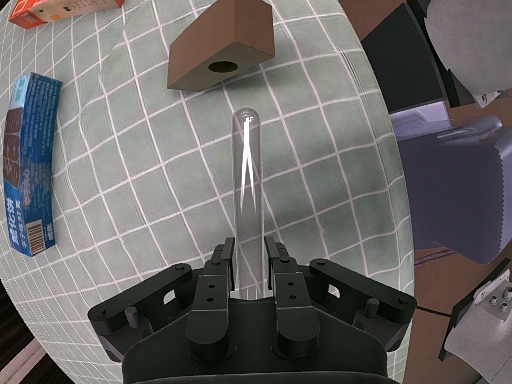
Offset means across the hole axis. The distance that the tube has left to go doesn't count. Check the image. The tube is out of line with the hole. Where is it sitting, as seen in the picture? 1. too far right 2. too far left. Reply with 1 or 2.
1

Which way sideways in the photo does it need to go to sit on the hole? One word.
left
